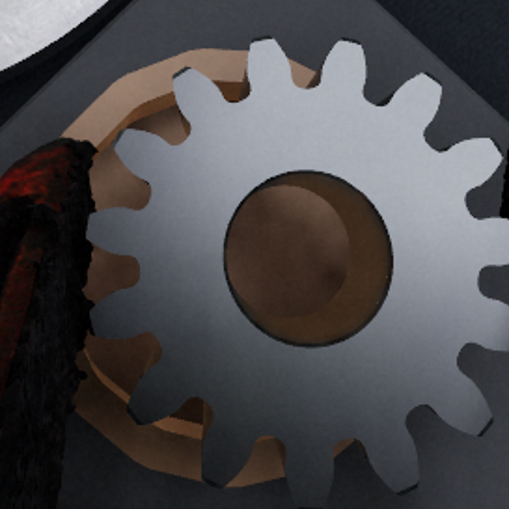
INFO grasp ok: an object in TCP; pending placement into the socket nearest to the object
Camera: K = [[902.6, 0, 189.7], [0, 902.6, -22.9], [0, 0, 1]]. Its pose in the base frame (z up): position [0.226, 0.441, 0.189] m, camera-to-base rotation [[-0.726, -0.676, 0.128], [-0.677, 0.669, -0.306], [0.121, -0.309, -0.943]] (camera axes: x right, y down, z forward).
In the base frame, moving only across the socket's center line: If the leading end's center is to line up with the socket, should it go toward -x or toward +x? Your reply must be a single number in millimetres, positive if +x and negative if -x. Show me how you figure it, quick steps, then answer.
Move to the right ≈ -3.5 mm, along [-0.73, -0.68, 0.00]
Move toward the bottom of the picture ≈ -0.2 mm, along [-0.68, 0.73, 0.00]
x: -3.5 × -0.73 + -0.2 × -0.68 = 2.7 mm
=> 2.7

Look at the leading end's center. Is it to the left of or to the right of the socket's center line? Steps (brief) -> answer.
Leading end at (285, 250), socket at (234, 251)
Gap along the axis ≈ 15.6 mm
Pushed straight in, it lands at (260, 253)
Its miss has a component of 25.8 px to the right
Scale that way ≈ 7.25 px/mm
Offset = 25.8 / 7.25 = 3.6 mm
=> right

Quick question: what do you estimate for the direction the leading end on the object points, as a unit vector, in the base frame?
[-0.07, -0.13, -0.99]

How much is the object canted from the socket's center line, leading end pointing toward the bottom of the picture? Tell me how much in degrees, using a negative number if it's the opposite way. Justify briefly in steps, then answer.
Leading end at (285, 250)
20 mm back along its center line: (302, 255)
If it were straight, that would be at (330, 245)
The difference has a component of 9.6 px toward the bottom of the picture
At about 10.61 px/mm, that's 9.6 / 10.61 = 0.9 mm
Its rear end leans asin(0.9 / 20) = 3° that way, so its leading end points toward the top of the picture
=> -3

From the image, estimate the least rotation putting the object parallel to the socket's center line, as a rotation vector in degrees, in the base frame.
[7, -4, 0]

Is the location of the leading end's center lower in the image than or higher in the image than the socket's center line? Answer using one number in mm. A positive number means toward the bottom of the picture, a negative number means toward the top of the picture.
0.2

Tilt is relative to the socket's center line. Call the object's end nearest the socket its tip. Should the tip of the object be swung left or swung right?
It should be swung left.

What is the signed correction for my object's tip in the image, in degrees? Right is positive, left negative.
-8°
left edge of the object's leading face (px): (108, 249)
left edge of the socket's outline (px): (58, 250)
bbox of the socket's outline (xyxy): [60, 80, 401, 442]
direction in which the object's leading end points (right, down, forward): [0.02, 0.27, 0.96]
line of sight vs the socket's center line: 10°
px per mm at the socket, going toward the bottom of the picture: 7.7
